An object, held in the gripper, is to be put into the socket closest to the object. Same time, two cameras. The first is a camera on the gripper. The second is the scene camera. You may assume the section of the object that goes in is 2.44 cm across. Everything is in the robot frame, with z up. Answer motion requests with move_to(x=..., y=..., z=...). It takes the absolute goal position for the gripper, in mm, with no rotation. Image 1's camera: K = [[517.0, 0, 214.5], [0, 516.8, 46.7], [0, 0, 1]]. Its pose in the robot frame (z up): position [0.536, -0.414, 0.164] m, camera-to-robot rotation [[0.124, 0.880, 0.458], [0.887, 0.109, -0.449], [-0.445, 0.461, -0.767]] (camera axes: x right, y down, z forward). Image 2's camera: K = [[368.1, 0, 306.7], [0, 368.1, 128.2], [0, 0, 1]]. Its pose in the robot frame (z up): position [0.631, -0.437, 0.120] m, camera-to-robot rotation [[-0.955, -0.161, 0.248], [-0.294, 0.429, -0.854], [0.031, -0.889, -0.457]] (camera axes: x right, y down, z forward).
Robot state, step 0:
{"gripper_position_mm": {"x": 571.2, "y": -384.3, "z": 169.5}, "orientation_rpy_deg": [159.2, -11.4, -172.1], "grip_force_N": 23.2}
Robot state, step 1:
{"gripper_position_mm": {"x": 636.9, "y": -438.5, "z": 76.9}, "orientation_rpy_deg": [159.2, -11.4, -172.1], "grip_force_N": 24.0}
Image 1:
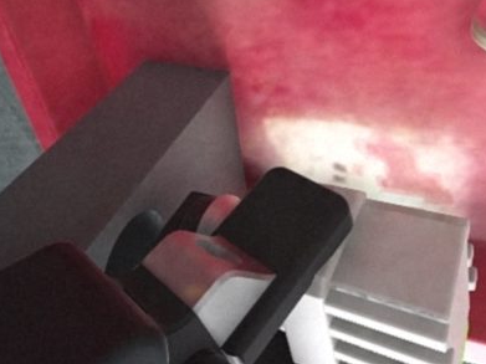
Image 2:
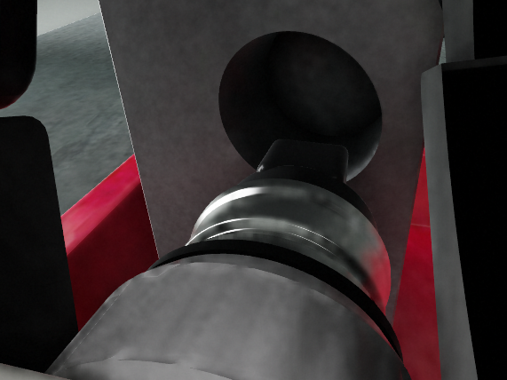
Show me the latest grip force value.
24.0 N
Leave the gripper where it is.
move_to(x=636.9, y=-438.5, z=76.9)
